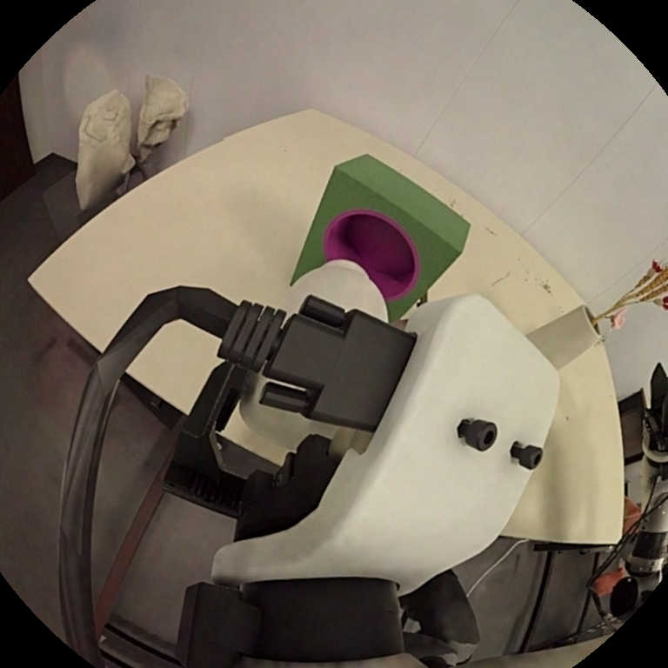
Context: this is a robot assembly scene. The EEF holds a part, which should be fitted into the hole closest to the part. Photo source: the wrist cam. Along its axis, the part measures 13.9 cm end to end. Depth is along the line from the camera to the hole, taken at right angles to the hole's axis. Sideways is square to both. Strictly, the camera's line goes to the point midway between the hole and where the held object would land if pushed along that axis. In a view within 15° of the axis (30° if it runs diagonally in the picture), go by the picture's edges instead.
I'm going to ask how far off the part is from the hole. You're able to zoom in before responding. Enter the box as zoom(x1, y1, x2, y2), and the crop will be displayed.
zoom(120, 140, 520, 540)
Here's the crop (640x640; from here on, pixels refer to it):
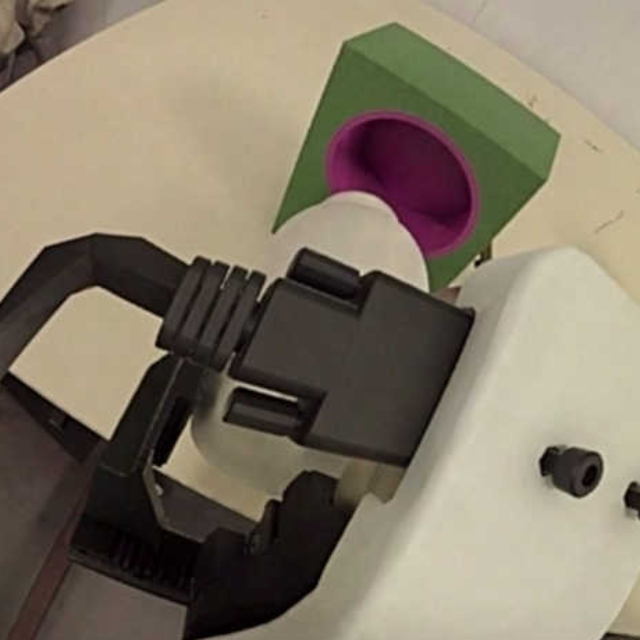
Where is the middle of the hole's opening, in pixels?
[397, 189]
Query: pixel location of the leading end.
[356, 227]
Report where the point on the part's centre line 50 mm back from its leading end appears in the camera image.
[341, 290]
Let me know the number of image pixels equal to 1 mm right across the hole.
2.0
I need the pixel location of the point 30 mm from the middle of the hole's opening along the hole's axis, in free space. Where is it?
[371, 220]
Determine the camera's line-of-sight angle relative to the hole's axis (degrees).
38 degrees
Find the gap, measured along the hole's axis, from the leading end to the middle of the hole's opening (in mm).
9.1 mm
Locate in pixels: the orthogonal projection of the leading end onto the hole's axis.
[390, 198]
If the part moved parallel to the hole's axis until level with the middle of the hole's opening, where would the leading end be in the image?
[363, 219]
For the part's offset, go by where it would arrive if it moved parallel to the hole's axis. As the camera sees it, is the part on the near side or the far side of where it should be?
the far side
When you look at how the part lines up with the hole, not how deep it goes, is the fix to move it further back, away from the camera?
No
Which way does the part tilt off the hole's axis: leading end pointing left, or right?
left
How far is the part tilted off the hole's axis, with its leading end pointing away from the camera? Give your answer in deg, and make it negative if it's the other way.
13
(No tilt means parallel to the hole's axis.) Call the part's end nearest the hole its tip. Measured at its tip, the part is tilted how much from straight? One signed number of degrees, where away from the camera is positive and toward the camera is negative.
+13°
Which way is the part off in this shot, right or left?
It's off to the left.
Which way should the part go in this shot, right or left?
It should go right.
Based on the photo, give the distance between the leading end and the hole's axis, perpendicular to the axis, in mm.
31.2 mm
